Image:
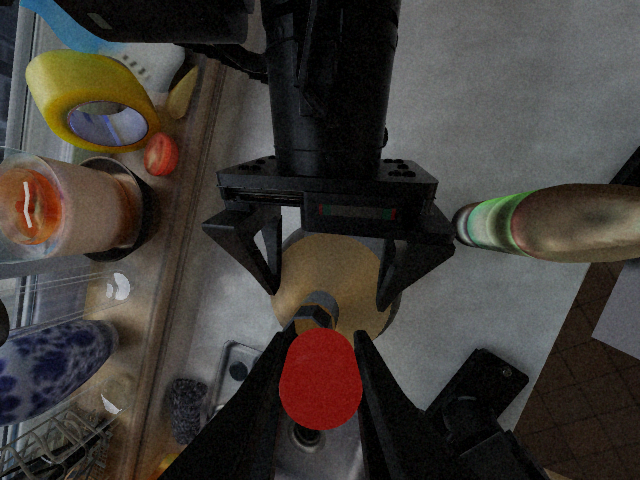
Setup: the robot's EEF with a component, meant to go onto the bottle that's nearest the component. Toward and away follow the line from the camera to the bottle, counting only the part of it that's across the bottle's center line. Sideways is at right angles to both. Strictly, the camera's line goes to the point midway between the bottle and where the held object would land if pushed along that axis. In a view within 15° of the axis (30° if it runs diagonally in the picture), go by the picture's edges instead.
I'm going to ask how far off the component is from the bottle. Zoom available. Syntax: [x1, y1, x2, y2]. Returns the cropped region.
[220, 270, 390, 440]
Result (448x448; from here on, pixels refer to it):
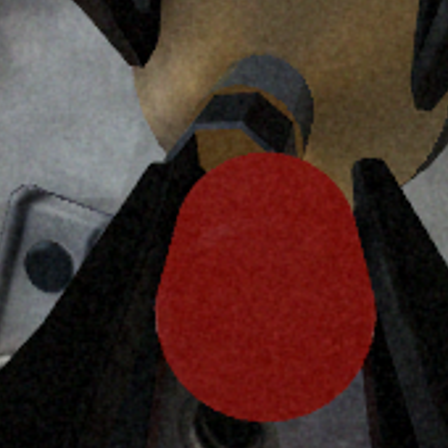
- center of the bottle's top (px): [224, 182]
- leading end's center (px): [265, 234]
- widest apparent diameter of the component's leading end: 178 px
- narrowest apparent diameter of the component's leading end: 170 px
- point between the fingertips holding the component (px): [266, 181]
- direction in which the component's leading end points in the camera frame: [0.01, -0.06, 1.00]
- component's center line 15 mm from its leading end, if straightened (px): [247, 296]
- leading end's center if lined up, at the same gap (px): [207, 217]
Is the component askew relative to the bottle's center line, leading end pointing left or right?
left
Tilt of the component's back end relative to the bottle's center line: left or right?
right
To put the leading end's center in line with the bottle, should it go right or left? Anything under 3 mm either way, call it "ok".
left
